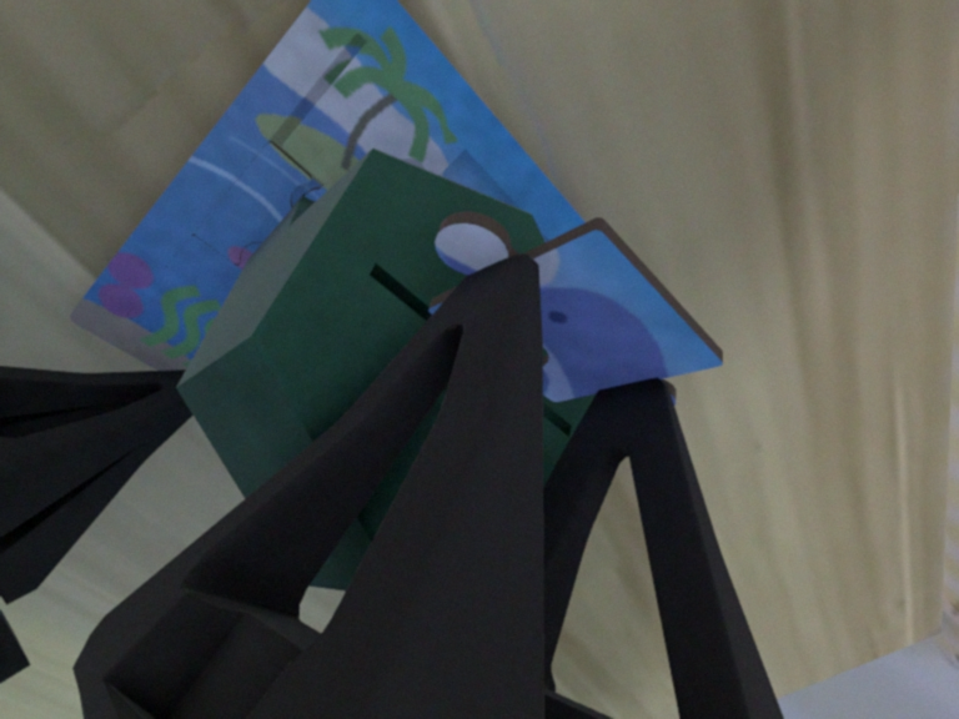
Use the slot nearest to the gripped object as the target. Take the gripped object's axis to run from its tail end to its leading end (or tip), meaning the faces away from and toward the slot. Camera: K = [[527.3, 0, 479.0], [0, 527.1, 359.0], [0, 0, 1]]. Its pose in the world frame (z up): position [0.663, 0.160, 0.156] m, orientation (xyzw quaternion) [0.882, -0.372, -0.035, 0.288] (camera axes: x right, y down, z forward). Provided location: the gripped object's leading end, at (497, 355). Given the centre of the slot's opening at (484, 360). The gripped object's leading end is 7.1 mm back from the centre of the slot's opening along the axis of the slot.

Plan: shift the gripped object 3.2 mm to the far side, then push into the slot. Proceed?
Not yet. Twist the gripped object 4 degrees clockwise, as seen from its tail end. Then make that move, and guide it straight in.

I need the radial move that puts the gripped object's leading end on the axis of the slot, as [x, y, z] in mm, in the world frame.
[1.2, -2.3, -1.9]

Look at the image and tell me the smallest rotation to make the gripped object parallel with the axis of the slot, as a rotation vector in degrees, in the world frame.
[0, 0, 0]

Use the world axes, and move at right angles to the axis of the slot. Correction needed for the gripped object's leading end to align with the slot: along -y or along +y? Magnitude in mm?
-y, 2.3 mm

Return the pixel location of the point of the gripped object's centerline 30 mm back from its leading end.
(619, 315)

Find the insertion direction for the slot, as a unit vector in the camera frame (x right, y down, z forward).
[-0.69, 0.24, 0.69]

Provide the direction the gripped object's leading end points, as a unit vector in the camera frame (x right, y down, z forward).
[-0.69, 0.23, 0.69]

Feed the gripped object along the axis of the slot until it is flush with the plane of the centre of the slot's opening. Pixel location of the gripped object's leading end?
(475, 363)

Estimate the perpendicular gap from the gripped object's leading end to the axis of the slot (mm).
3.2 mm
